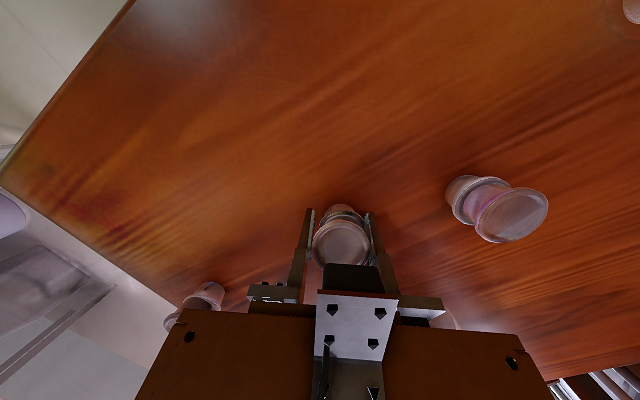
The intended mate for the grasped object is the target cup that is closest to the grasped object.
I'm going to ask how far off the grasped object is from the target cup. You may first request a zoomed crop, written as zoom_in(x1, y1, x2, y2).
zoom_in(280, 190, 390, 300)
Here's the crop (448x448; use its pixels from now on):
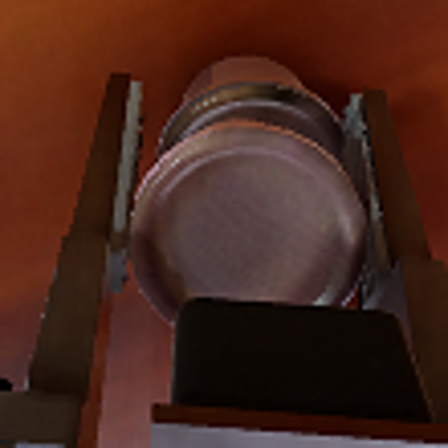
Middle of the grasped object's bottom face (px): [238, 189]
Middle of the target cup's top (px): [253, 173]
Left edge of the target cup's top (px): [156, 183]
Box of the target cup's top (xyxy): [156, 88, 352, 249]
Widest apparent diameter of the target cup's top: 196 px
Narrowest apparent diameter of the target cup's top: 160 px
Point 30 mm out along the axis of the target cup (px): [267, 276]
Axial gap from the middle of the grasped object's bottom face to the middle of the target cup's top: 5 mm
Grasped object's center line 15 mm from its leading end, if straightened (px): [243, 239]
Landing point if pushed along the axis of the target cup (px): [237, 174]
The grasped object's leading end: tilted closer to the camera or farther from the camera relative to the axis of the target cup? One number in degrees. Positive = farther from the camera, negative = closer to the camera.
+15
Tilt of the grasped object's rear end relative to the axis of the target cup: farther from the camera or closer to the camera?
Closer
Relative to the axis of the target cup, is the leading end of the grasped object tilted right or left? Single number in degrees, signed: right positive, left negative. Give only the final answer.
-2
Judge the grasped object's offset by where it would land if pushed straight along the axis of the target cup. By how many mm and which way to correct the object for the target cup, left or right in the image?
3 mm right
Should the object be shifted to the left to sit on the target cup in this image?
No
